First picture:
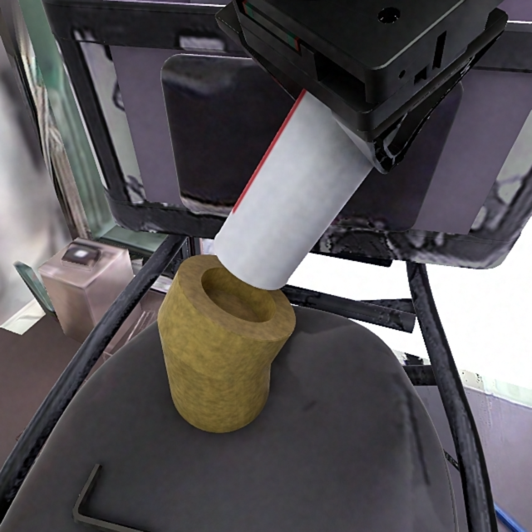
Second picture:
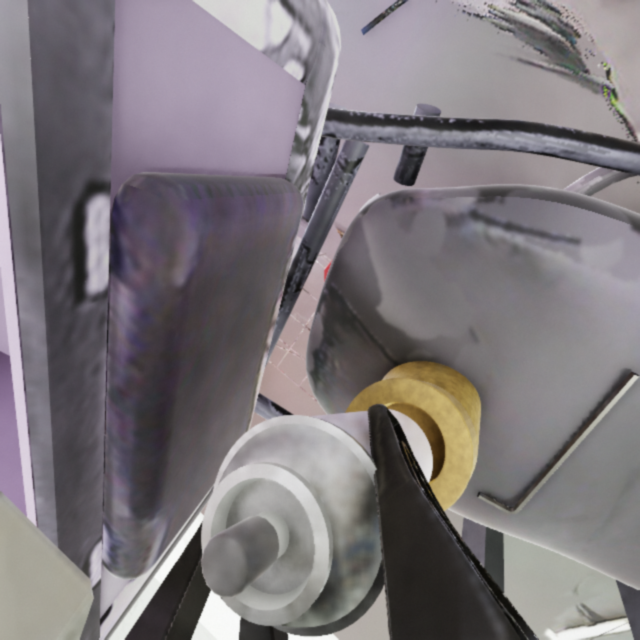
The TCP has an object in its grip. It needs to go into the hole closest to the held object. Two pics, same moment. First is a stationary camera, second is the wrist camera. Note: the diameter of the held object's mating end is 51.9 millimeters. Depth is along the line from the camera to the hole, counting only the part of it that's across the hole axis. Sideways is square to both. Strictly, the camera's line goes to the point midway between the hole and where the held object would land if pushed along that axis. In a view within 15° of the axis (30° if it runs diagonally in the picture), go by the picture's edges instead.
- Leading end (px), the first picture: (251, 259)
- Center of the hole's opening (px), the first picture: (239, 293)
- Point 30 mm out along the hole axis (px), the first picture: (261, 256)
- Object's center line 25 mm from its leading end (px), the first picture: (272, 228)
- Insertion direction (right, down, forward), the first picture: [-0.46, 0.78, 0.42]
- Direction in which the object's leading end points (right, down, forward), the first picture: [-0.50, 0.72, 0.48]
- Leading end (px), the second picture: (384, 456)
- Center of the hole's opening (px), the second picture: (400, 445)
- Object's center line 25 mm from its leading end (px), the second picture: (374, 463)
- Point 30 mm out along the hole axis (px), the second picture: (386, 452)
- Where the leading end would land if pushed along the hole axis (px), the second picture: (396, 450)
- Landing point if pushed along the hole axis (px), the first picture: (234, 289)
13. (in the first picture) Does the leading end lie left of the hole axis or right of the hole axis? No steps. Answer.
Left
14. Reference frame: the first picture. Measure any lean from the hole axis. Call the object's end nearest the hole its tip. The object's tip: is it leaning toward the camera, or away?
away
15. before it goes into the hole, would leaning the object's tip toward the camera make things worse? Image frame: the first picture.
no
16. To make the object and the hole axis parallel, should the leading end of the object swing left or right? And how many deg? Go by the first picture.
4 deg right
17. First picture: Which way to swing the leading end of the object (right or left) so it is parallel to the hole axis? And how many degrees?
4 deg right
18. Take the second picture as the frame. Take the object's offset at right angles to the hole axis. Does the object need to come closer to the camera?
Yes.
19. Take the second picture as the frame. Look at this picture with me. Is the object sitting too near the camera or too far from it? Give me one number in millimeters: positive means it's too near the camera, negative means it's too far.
-3.9 mm
